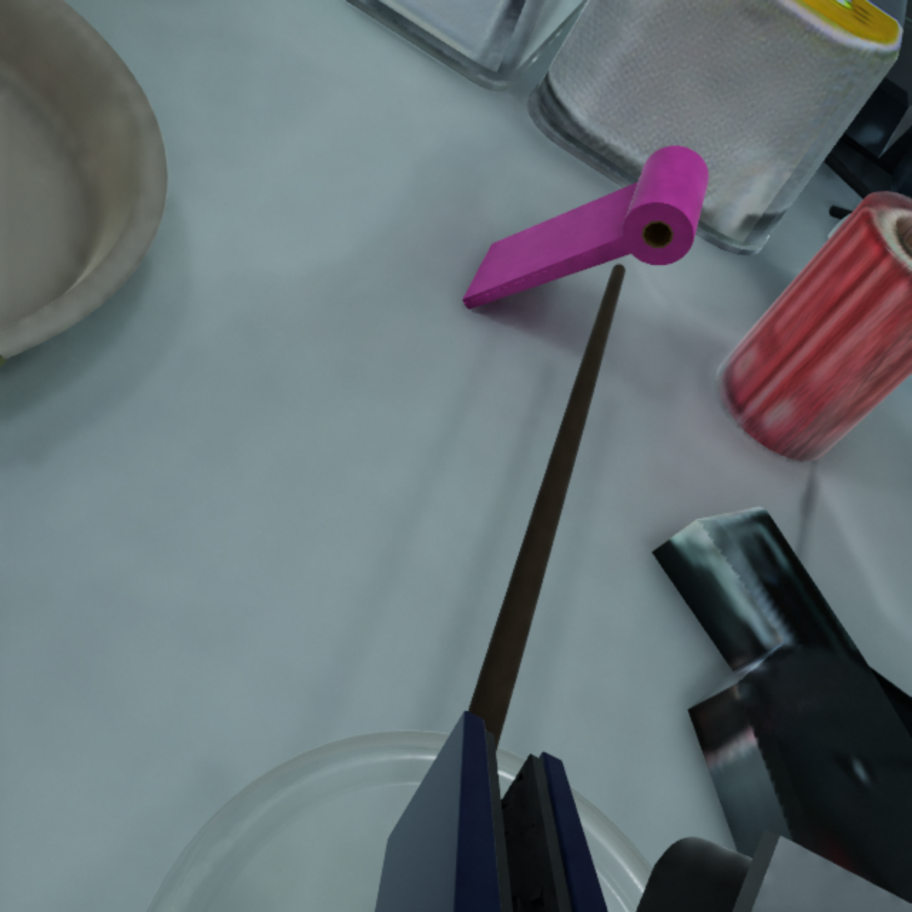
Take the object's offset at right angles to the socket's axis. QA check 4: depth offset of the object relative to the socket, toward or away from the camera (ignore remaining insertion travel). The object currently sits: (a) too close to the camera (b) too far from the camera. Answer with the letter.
b
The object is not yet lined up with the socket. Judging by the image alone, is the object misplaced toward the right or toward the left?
Toward the left
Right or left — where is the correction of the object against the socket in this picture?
Right
